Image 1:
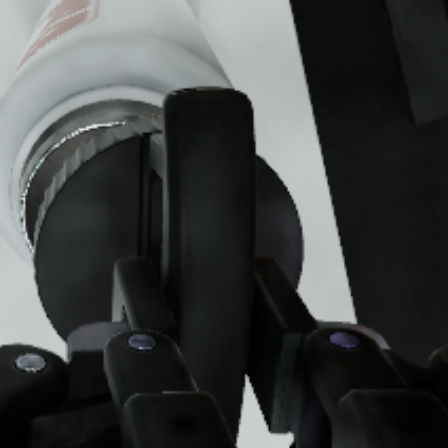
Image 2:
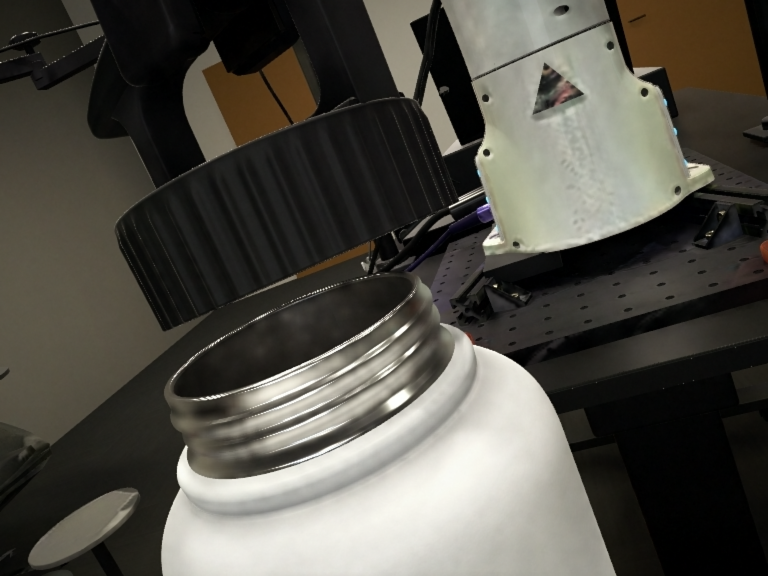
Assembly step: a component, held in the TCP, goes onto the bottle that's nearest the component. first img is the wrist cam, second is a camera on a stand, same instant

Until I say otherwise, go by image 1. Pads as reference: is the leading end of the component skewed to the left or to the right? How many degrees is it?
2° left
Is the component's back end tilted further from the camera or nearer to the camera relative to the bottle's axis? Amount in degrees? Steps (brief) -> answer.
Leading end at [156, 238]
50 mm back along its center line: [191, 307]
If it were straight, that would be at [166, 331]
The difference has a component of 21.4 px nearer to the camera
At about 3.89 px/mm, that's 21.4 / 3.89 = 5.5 mm
Its back end leans asin(5.5 / 50) = 6° that way, so its leading end points further from the camera
So: 6° nearer
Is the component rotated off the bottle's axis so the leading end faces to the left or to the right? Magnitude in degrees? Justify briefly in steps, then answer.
Leading end at [156, 238]
50 mm back along its center line: [191, 307]
If it were straight, that would be at [166, 331]
The difference has a component of 25.2 px to the right
At about 4.57 px/mm, that's 25.2 / 4.57 = 5.5 mm
Its back end leans asin(5.5 / 50) = 6° that way, so its leading end points to the left
So: 6° left
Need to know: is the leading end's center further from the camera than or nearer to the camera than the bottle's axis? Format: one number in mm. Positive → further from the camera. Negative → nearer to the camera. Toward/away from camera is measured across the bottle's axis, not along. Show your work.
Image 1: leading end at [156, 238], bottle at [118, 216]
Image 2: leading end at [314, 265], bottle at [292, 327]
Let g be the gap along the axis, d the offset away from image 1's camera, and s the offset to the right in image 1
s ≈ 10.5 mm
In image 1 it looks 6.0 mm out along the axis: 0.39 g + 0.92 d - 0.05 s = 6.0
In image 2 it looks 10.0 mm out along the axis: 0.97 g - 0.16 d + 0.16 s = 10.0
Solving: g = 9.1 mm, d = 3.2 mm
So: +3.2
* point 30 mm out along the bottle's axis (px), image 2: [231, 194]
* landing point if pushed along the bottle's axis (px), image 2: [331, 303]
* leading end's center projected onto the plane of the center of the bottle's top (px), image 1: [155, 225]
